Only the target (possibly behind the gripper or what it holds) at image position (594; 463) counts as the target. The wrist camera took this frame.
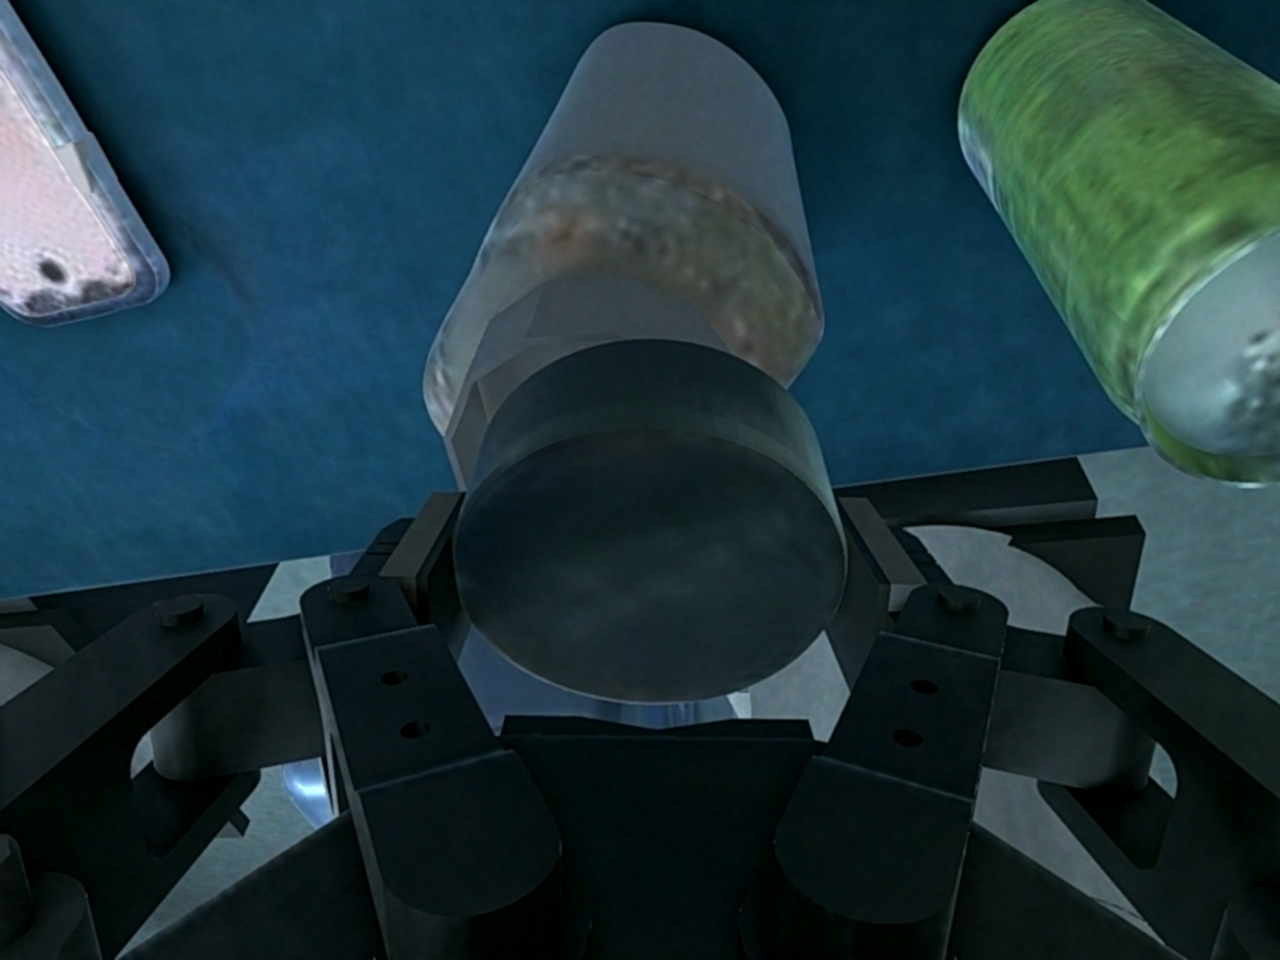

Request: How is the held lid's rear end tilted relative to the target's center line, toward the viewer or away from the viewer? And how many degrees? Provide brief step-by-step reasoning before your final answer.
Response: Leading end at (650, 488)
20 mm back along its center line: (650, 568)
If it were straight, that would be at (641, 569)
The difference has a component of 1.7 px toward the viewer
At about 4.44 px/mm, that's 1.7 / 4.44 = 0.4 mm
Its rear end leans asin(0.4 / 20) = 1° that way, so its leading end points away from the viewer
Answer: 1° toward
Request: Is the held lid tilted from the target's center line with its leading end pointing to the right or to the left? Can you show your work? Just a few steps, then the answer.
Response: Leading end at (650, 488)
20 mm back along its center line: (650, 568)
If it were straight, that would be at (641, 569)
The difference has a component of 8.1 px to the right
At about 6.27 px/mm, that's 8.1 / 6.27 = 1.3 mm
Its rear end leans asin(1.3 / 20) = 4° that way, so its leading end points to the left
Answer: left
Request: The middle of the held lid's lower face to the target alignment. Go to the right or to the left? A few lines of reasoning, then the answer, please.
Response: Leading end at (650, 488), target at (594, 463)
Gap along the axis ≈ 6.0 mm
Pushed straight on, it lands at (652, 467)
Its miss has a component of 58.4 px to the right
Scale that way ≈ 5.48 px/mm
Offset = 58.4 / 5.48 = 10.7 mm
Answer: left
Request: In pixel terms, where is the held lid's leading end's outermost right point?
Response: (818, 506)
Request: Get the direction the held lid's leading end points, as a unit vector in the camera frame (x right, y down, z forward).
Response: [0.01, -0.63, 0.78]
